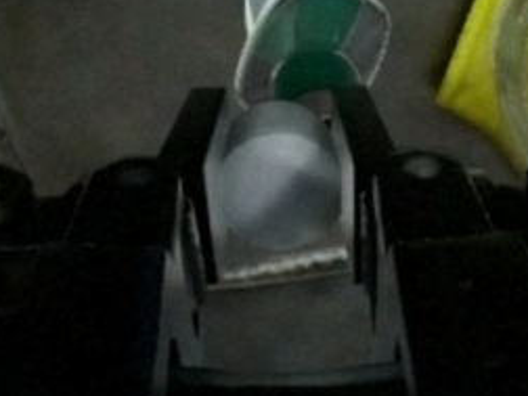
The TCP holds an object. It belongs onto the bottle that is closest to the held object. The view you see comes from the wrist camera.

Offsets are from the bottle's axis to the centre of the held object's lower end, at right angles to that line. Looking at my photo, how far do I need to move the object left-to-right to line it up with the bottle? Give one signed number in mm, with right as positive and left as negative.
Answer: +9.5 mm
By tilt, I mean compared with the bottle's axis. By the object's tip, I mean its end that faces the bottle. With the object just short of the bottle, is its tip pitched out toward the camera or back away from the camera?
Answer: Back away from the camera
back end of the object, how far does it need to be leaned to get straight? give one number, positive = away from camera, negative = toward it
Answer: +15°
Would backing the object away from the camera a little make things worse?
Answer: Yes
